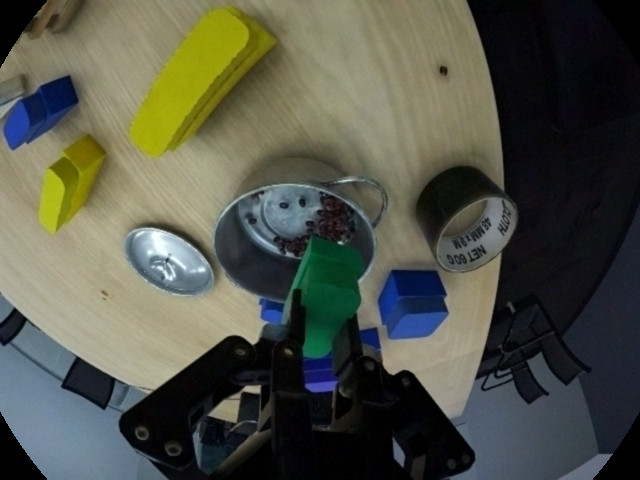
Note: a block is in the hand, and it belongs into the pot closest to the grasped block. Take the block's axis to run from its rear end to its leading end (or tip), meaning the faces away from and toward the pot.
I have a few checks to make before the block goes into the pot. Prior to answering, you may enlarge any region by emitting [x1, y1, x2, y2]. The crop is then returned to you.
[150, 60, 480, 390]
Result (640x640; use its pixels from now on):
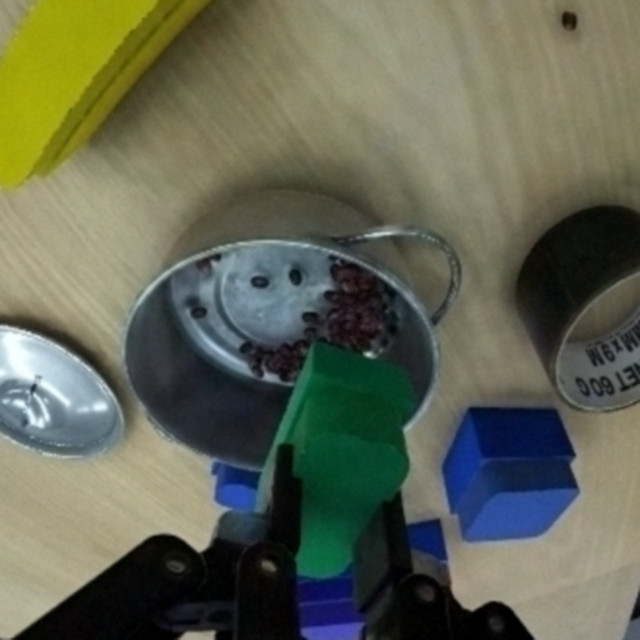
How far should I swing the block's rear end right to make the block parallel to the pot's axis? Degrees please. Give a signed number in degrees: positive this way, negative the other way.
2
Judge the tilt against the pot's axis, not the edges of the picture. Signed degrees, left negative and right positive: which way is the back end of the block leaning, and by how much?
-2°
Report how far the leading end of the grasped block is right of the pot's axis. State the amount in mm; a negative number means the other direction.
17.5
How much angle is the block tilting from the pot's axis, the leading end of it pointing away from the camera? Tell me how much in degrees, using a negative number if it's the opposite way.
13
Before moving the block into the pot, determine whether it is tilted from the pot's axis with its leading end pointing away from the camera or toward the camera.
away
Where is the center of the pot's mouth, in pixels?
[278, 384]
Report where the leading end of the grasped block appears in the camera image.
[327, 431]
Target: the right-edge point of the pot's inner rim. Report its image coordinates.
[431, 386]
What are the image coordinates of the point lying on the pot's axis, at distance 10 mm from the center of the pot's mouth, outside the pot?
[277, 404]
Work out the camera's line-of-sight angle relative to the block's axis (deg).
39 deg
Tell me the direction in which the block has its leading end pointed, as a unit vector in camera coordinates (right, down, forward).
[-0.01, -0.48, 0.87]
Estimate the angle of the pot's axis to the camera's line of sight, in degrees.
46 deg
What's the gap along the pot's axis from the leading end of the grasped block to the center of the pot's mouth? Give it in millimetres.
23.4 mm
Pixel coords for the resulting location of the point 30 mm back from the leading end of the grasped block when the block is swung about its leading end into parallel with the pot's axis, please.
[329, 508]
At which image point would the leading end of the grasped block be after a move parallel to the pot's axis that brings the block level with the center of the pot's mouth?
[325, 381]
